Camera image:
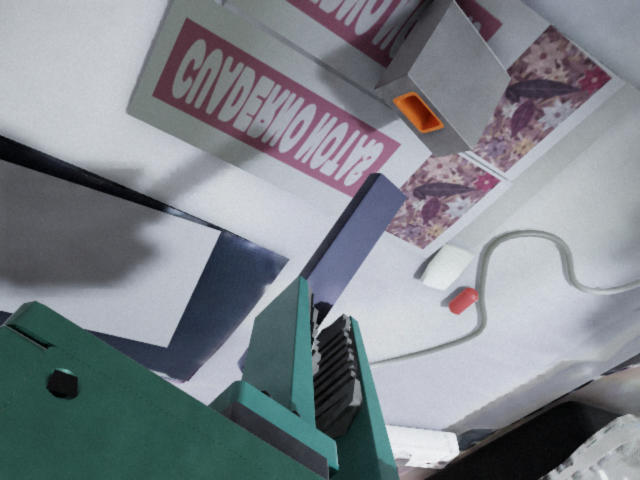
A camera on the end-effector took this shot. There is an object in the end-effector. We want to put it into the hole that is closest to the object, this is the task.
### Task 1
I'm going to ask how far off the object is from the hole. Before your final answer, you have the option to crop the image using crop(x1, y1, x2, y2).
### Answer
crop(280, 70, 540, 330)
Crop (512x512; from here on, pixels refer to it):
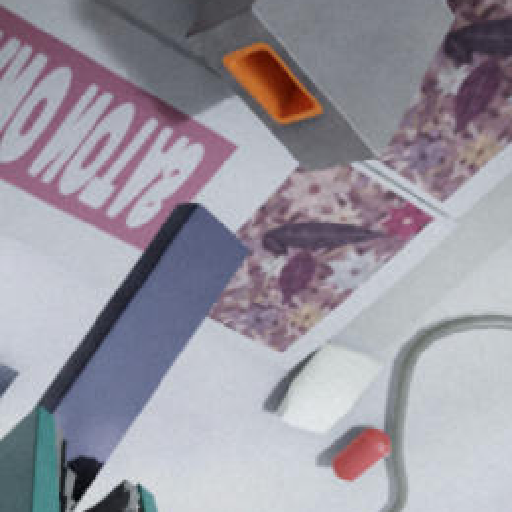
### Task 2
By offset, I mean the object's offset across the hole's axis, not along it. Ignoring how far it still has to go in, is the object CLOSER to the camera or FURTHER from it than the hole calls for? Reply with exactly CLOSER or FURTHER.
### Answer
CLOSER
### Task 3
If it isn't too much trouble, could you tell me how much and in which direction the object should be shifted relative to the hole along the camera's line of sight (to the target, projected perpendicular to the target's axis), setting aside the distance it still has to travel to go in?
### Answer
1.9 mm away from the camera
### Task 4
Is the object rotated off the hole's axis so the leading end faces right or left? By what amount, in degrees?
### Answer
right, 4°
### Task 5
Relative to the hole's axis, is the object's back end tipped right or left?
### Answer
left
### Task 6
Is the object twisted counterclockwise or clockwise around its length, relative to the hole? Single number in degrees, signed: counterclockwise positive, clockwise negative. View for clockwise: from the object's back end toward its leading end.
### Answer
3
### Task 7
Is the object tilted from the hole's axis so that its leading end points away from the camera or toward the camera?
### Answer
toward
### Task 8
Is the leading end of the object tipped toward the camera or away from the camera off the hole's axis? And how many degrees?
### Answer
toward, 10°
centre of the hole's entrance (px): (272, 85)
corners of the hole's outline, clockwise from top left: (226, 62), (265, 47), (318, 108), (278, 119)
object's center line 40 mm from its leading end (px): (103, 386)
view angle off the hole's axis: 54°
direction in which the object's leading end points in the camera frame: [0.57, -0.81, 0.14]
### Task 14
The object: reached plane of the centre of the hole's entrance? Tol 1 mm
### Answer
no
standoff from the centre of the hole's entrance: 37.2 mm
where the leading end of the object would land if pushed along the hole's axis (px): (293, 91)
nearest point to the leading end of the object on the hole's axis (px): (193, 218)
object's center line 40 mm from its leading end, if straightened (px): (119, 389)
